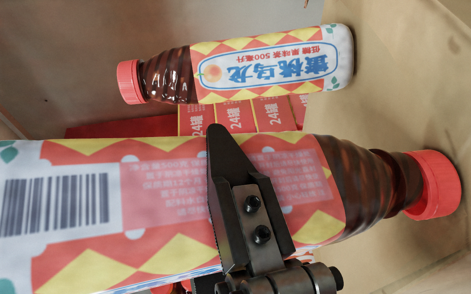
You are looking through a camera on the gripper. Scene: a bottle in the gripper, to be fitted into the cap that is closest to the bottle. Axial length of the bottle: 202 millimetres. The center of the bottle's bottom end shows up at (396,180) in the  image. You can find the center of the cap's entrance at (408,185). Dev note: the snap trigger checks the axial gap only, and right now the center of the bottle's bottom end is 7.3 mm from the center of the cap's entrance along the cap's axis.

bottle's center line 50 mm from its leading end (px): (323,190)
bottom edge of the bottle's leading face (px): (403,209)
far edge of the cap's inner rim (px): (392,187)
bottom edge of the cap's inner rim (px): (415,215)
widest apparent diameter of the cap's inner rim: 61 px
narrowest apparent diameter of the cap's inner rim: 33 px
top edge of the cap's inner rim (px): (400,157)
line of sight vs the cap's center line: 60°
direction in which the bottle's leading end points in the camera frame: [0.94, -0.07, 0.33]
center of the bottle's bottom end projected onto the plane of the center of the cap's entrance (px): (408,178)
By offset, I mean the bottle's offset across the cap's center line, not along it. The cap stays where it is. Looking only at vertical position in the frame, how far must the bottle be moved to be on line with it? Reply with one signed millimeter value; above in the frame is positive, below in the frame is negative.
-4 mm
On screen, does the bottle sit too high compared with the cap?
Yes
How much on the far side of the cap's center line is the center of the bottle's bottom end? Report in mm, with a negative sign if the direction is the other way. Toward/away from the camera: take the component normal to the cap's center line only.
-3
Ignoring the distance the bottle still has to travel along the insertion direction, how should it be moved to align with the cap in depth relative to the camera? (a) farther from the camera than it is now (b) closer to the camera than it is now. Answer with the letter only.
a
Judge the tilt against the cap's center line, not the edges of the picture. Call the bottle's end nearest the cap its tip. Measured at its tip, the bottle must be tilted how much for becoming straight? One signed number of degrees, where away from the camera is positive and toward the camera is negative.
-18°
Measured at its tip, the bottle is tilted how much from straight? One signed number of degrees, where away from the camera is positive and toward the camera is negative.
+18°
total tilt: 18°
